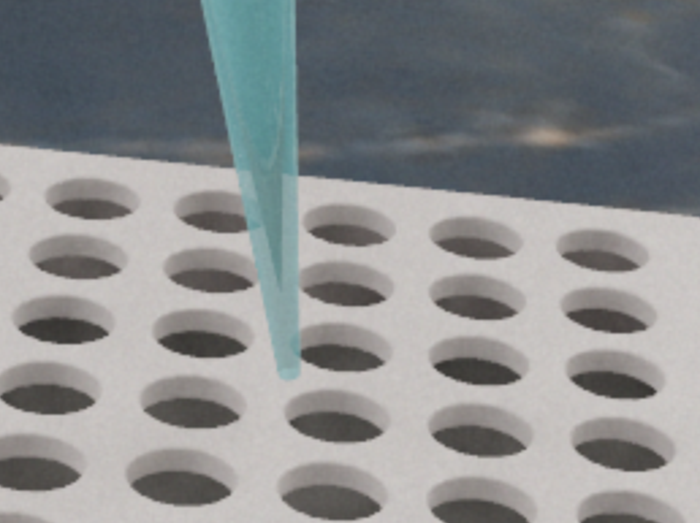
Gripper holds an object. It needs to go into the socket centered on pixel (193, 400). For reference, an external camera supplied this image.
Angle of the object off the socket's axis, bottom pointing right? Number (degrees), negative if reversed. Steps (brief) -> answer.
Bottom at [289, 374]
20 mm back along its center line: [263, 132]
If it were straight, that would be at [312, 113]
The difference has a component of 48.2 px left
At about 14.99 px/mm, that's 48.2 / 14.99 = 3.2 mm
Its back end leans asin(3.2 / 20) = 9° that way, so its bottom points right
=> +9

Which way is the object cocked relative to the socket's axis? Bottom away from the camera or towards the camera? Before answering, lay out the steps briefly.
If it were straight, the object would be seen about 61° from end-on
It's seen about 53° from end-on
Its back end leans 61 - 53 = 8° towards the camera, so its bottom points away from the camera
=> Away

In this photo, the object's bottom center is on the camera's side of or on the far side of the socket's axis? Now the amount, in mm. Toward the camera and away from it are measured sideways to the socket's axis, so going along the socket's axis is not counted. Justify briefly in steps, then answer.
Bottom at [289, 374], socket at [193, 400]
Gap along the axis ≈ 4.1 mm
Pushed straight in, it lands at [284, 424]
Its miss has a component of 15.5 px towards the camera
Scale that way ≈ 6.91 px/mm
Offset = 15.5 / 6.91 = 2.2 mm
=> 2.2 mm to the camera's side

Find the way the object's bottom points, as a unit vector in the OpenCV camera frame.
[0.05, 0.71, 0.70]
